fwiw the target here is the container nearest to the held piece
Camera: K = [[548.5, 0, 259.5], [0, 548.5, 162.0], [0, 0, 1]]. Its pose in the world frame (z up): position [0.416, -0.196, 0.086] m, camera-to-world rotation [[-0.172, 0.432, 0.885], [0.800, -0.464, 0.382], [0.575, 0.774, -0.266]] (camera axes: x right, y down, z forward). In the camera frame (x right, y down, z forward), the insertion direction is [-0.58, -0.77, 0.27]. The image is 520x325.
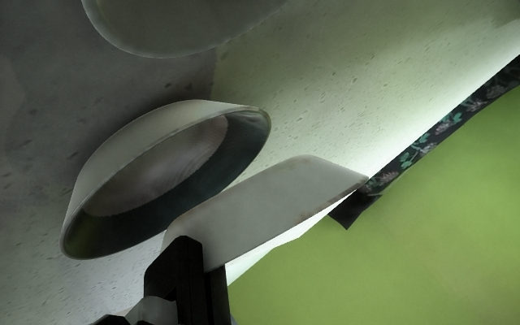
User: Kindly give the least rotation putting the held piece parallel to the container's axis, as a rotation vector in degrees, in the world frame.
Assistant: [-3, -15, 0]
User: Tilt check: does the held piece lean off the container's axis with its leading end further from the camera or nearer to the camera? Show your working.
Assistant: Leading end at x=235, y=186
20 mm back along its center line: x=260, y=234
If it were straight, that would be at x=266, y=230
The difference has a component of 2.1 px further from the camera
At about 0.46 px/mm, that's 2.1 / 0.46 = 4.6 mm
Its rear end leans asin(4.6 / 20) = 13° that way, so its leading end points nearer to the camera
Final answer: Nearer
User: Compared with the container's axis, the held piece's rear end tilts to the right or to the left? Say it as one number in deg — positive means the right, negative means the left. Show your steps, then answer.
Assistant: Leading end at x=235, y=186
20 mm back along its center line: x=260, y=234
If it were straight, that would be at x=266, y=230
The difference has a component of 6.9 px to the left
At about 2.74 px/mm, that's 6.9 / 2.74 = 2.5 mm
Its rear end leans asin(2.5 / 20) = 7° that way, so its leading end points to the right
Final answer: -7
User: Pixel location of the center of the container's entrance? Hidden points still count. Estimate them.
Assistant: x=174, y=187
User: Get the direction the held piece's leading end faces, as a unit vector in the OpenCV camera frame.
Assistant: [-0.47, -0.88, 0.05]
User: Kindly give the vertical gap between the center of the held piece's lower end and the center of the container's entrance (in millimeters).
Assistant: 13.6
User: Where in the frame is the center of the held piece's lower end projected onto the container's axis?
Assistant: x=194, y=216
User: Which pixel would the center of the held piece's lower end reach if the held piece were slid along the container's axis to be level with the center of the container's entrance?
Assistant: x=215, y=158
